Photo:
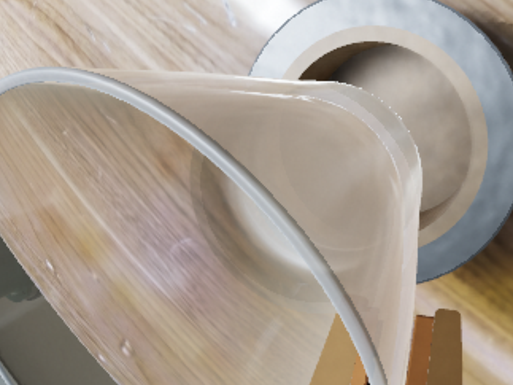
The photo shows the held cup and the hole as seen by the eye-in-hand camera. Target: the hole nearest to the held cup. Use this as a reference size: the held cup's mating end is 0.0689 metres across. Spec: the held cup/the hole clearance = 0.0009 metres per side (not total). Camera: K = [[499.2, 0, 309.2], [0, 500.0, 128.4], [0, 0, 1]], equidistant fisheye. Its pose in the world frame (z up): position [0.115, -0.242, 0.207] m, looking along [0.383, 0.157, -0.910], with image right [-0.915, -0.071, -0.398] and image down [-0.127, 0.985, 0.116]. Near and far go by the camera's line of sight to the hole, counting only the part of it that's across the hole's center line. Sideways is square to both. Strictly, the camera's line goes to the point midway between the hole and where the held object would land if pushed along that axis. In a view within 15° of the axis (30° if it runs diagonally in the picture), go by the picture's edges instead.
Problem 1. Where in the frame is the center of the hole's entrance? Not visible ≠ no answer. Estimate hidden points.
(370, 143)
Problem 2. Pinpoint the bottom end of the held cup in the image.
(333, 171)
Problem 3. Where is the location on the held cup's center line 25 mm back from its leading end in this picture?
(303, 197)
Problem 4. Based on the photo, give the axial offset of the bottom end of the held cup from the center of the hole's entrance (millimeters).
15.6
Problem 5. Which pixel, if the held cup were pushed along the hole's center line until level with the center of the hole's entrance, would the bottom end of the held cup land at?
(348, 162)
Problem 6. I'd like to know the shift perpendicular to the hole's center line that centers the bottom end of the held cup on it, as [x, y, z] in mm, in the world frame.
[-7.2, -8.0, 0.0]
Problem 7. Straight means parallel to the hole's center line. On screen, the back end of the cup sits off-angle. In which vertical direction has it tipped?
Down
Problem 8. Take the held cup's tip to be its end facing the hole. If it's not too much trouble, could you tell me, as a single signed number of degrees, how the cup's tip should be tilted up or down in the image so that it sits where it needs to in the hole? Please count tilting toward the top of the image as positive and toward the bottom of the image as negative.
-6°
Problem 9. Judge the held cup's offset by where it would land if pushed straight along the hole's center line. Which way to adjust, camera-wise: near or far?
Near.
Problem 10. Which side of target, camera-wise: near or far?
Far.
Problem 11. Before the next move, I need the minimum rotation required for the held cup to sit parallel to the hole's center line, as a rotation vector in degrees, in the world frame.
[6, 1, 0]
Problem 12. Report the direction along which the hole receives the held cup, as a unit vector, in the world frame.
[0.00, 0.00, -1.00]
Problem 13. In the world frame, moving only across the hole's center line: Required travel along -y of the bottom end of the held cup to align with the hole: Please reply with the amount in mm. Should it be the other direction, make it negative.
+8.0
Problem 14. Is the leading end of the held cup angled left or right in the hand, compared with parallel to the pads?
right
